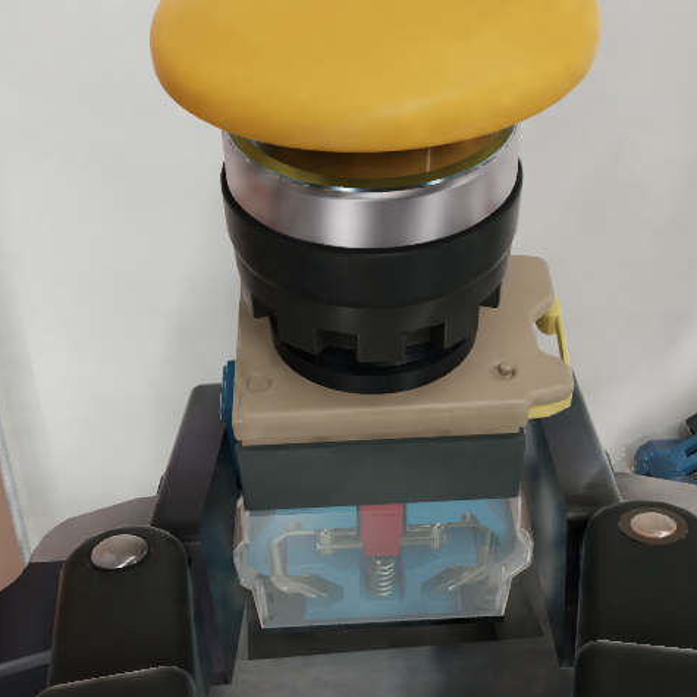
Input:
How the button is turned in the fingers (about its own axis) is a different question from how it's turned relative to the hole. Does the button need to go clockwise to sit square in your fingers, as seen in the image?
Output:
Yes
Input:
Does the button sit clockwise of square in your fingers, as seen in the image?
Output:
No
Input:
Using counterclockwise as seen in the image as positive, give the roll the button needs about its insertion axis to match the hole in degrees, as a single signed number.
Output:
4
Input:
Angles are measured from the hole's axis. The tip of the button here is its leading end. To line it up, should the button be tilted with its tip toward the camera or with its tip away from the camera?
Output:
Tilt it 18° with its tip toward the camera.
